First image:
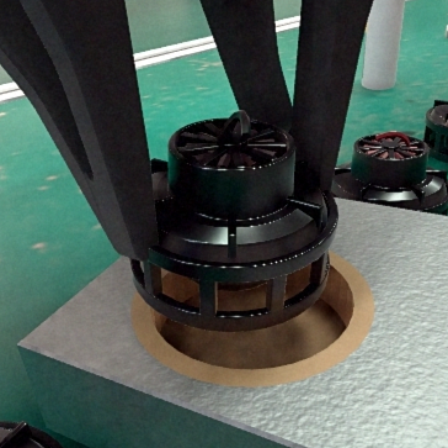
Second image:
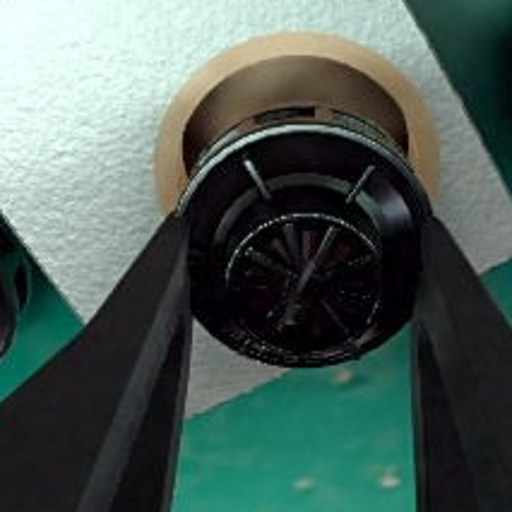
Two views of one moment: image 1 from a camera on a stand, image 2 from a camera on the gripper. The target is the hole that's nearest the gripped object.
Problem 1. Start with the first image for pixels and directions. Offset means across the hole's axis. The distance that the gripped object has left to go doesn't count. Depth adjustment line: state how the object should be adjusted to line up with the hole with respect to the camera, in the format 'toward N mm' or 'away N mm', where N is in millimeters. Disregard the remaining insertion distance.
toward 5 mm

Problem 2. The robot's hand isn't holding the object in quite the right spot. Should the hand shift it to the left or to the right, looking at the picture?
It should shift it to the right.

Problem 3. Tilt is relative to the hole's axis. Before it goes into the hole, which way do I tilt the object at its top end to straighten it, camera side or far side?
Far side

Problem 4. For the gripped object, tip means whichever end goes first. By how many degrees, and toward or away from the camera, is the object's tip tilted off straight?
3.6 degrees, away from the camera.

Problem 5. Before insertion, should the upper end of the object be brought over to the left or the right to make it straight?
left
